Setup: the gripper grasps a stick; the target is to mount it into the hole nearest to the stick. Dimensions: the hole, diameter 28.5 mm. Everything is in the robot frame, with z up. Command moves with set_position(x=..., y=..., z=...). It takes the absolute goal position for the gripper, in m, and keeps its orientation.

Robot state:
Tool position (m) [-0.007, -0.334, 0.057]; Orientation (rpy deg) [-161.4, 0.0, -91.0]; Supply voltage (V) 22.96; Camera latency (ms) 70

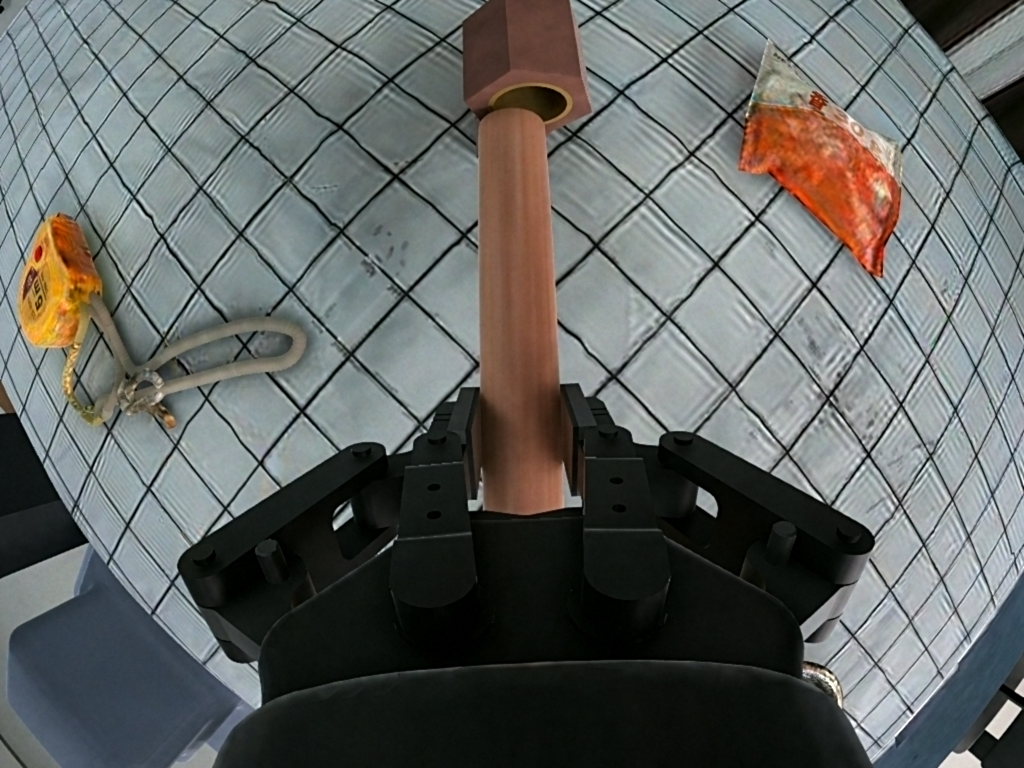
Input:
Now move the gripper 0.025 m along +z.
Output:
set_position(x=-0.007, y=-0.334, z=0.082)
